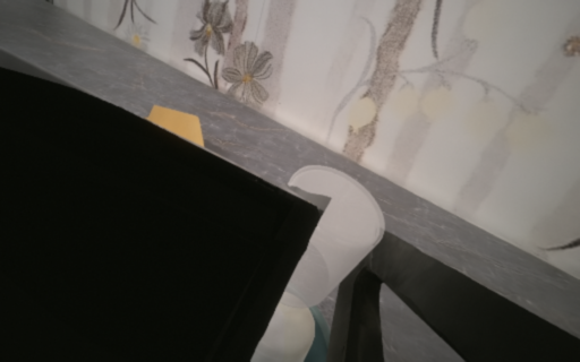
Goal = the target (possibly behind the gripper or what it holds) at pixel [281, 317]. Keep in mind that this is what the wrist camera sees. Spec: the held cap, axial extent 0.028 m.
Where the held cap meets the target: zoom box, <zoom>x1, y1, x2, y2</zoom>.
<zoom>160, 62, 460, 362</zoom>
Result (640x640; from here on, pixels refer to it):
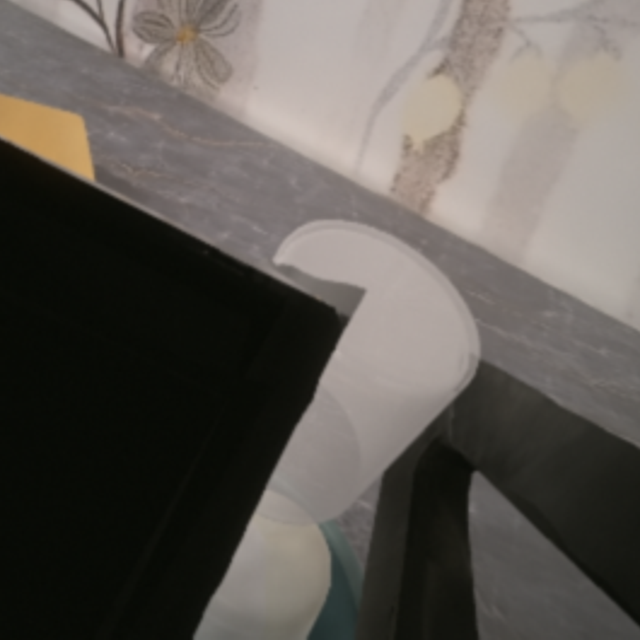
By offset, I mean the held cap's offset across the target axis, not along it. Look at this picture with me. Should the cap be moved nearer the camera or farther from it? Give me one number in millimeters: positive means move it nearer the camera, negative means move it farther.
+4 mm
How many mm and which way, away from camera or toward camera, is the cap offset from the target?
4 mm away from the camera.
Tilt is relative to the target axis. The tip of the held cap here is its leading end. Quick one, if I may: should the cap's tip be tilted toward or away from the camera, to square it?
Toward
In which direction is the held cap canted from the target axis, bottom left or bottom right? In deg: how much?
left, 12°
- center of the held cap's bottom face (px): [280, 432]
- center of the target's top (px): [259, 544]
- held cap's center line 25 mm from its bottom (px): [372, 311]
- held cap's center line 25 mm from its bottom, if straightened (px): [335, 283]
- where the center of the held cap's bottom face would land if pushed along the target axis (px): [250, 515]
